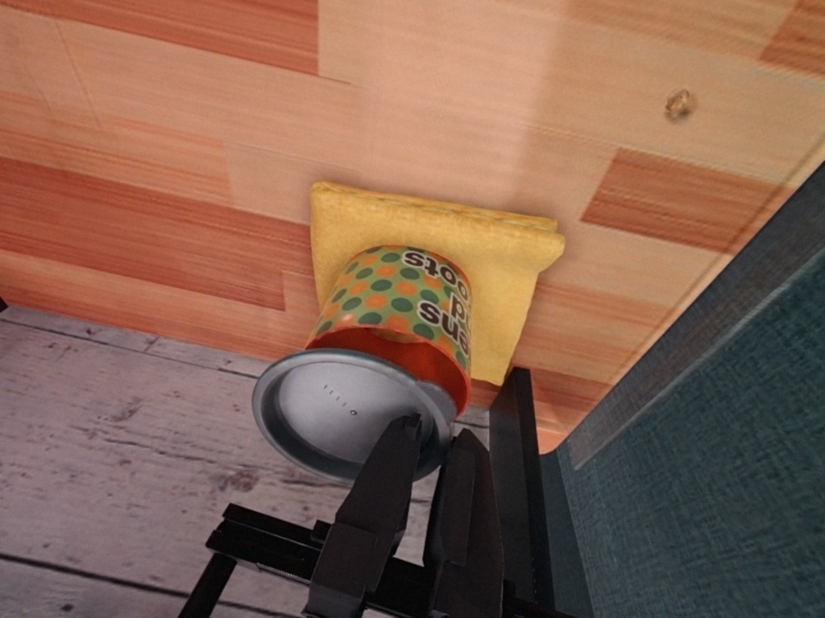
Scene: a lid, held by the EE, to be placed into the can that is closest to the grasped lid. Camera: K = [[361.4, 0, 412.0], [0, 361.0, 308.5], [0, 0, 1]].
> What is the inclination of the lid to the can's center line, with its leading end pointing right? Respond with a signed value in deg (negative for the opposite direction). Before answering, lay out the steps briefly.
Leading end at (354, 414)
10 mm back along its center line: (346, 439)
If it were straight, that would be at (346, 441)
The difference has a component of 0.8 px left
At about 3.13 px/mm, that's 0.8 / 3.13 = 0.3 mm
Its back end leans asin(0.3 / 10) = 2° that way, so its leading end points right
Final answer: +2
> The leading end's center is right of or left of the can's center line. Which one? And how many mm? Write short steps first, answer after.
Leading end at (354, 414), can at (383, 387)
Gap along the axis ≈ 12.9 mm
Pushed straight in, it lands at (363, 383)
Its miss has a component of 19.7 px left
Scale that way ≈ 2.72 px/mm
Offset = 19.7 / 2.72 = 7.2 mm
Final answer: Left, 7.2 mm
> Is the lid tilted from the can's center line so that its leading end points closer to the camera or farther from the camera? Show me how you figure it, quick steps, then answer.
Leading end at (354, 414)
10 mm back along its center line: (346, 439)
If it were straight, that would be at (346, 441)
The difference has a component of 2.0 px closer to the camera
At about 1.5 px/mm, that's 2.0 / 1.5 = 1.3 mm
Its back end leans asin(1.3 / 10) = 7° that way, so its leading end points farther from the camera
Final answer: Farther
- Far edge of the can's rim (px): (370, 428)
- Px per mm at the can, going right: 2.7
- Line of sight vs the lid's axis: 52 degrees
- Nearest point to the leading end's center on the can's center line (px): (375, 418)
